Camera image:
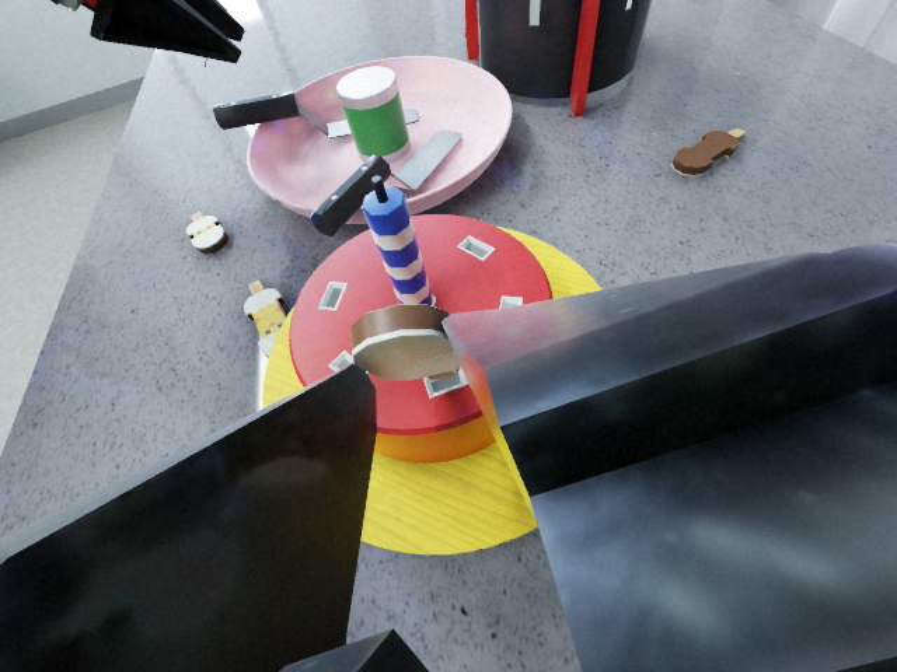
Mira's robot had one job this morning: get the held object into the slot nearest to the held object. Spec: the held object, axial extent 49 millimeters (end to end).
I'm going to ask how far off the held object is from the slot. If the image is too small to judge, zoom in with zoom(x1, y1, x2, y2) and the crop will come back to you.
zoom(360, 280, 510, 430)
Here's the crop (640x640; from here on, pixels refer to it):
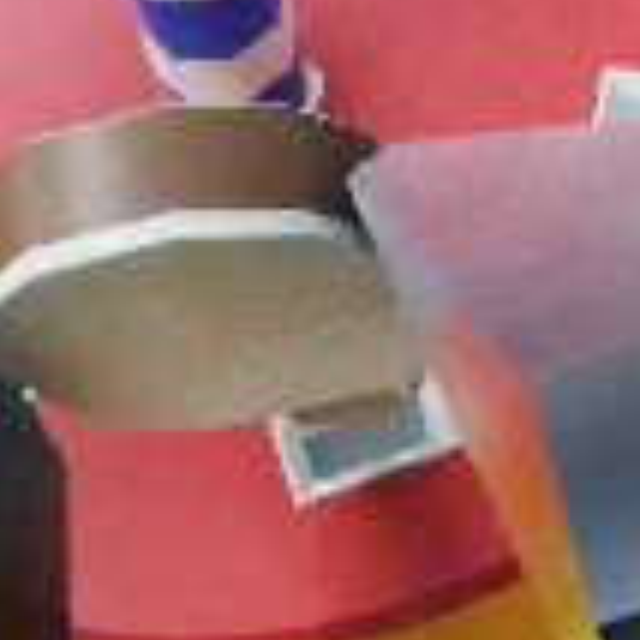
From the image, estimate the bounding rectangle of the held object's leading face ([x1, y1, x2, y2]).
[317, 387, 413, 430]
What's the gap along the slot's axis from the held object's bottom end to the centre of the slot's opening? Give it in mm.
2.7 mm
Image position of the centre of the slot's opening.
[365, 432]
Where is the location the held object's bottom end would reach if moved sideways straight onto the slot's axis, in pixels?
[360, 417]
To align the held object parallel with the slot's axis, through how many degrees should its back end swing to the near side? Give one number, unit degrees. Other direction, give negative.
-9
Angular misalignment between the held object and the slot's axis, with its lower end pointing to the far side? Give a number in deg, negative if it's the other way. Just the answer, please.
9
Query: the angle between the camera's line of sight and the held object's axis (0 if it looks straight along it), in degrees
22
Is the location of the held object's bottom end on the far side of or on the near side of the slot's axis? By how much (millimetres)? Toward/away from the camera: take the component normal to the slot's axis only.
0.6 mm to the far side
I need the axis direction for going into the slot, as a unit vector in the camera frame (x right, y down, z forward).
[0.12, 0.53, 0.84]
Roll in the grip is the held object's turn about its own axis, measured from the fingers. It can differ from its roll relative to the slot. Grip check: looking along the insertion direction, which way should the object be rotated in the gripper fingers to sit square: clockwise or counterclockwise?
Counterclockwise
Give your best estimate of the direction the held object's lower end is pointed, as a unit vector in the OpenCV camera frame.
[0.28, 0.33, 0.90]
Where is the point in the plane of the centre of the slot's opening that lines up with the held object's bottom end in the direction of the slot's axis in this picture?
[369, 424]
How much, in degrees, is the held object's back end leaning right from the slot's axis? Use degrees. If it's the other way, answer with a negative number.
-12
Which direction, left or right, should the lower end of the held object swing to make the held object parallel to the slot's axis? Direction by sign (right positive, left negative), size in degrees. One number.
-12
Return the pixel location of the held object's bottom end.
[365, 409]
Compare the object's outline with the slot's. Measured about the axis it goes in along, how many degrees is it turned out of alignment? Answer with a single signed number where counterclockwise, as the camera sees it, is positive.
-12 degrees
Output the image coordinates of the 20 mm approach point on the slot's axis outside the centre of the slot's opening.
[328, 307]
